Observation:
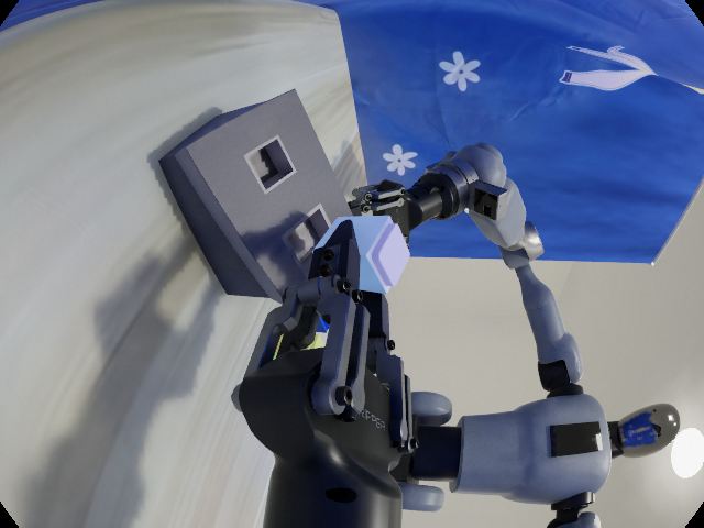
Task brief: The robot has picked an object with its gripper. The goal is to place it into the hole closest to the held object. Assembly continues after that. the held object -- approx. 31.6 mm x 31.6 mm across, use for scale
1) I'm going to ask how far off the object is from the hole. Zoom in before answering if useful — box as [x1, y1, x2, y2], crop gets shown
[270, 160, 470, 360]
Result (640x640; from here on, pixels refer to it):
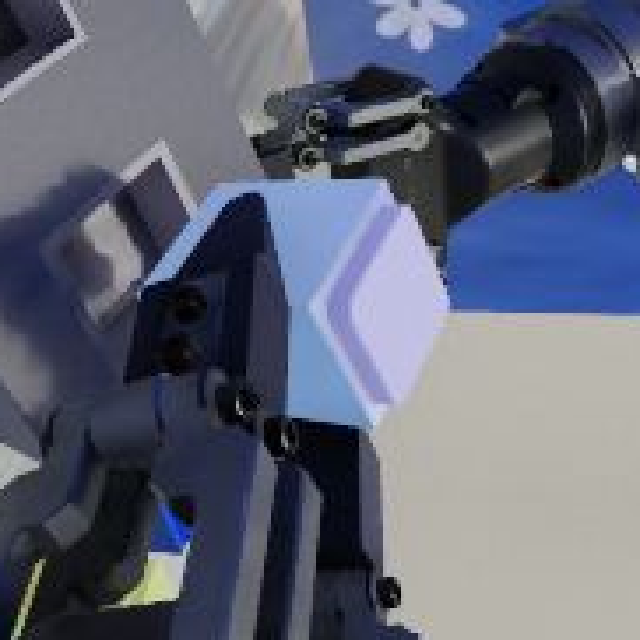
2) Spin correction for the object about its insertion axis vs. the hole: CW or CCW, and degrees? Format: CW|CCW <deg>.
CW 5
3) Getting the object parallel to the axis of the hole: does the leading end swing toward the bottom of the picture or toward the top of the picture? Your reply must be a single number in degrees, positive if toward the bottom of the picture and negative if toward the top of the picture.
-6
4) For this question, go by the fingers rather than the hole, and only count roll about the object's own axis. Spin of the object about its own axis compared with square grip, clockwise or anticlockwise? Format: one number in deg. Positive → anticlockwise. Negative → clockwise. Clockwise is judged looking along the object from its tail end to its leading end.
-1
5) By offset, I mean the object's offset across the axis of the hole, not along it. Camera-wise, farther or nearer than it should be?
Farther
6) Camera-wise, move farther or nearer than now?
Nearer
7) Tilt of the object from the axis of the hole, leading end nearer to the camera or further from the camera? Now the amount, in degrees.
6 degrees nearer
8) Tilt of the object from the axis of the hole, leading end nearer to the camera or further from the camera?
Nearer
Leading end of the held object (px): (214, 294)
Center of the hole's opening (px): (141, 262)
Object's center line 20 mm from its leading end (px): (296, 299)
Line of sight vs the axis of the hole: 38 degrees
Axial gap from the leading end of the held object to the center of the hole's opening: 22.6 mm
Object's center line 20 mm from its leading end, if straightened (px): (287, 309)
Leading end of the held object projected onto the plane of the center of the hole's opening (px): (145, 279)
